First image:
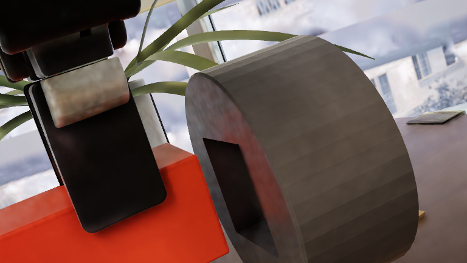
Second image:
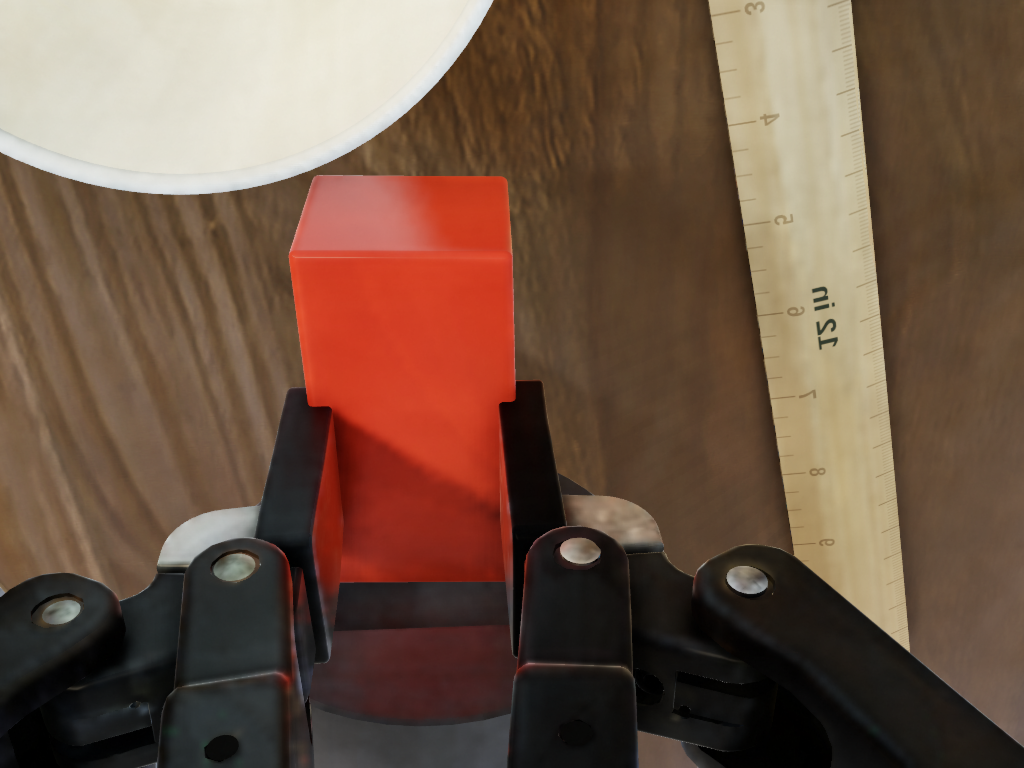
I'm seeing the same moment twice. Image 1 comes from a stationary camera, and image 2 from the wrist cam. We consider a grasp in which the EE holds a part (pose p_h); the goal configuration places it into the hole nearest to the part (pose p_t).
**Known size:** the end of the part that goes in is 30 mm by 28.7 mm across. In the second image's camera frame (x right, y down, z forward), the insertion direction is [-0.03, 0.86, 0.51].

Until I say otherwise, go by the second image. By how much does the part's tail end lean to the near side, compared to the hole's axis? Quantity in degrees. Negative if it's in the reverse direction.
0
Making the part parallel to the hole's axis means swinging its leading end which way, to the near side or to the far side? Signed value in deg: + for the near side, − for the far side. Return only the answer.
0
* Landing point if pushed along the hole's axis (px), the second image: [428, 580]
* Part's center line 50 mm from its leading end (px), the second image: [421, 253]
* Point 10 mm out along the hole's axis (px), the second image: [429, 516]
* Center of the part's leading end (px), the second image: [428, 527]
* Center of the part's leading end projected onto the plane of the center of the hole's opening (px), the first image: [232, 178]
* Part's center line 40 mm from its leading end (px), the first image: [60, 253]
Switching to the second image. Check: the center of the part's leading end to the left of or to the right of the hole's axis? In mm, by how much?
Left, 0.2 mm
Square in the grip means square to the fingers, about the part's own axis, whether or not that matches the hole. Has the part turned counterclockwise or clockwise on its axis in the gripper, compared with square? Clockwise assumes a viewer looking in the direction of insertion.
Clockwise
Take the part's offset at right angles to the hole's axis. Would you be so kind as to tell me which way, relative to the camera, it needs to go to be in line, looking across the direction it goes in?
Away from the camera
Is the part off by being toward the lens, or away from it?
Toward the lens, 4.9 mm.
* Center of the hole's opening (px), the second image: [429, 561]
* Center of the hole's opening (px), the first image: [237, 193]
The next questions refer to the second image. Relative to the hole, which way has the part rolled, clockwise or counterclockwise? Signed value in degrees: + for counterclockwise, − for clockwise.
-3
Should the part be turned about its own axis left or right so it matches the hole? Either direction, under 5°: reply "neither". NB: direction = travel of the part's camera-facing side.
neither
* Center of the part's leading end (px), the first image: [197, 193]
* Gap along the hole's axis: 11.4 mm
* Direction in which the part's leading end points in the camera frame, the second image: [-0.02, 0.86, 0.52]
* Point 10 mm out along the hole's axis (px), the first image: [207, 207]
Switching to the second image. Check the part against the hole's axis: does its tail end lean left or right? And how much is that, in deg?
Left, 1°
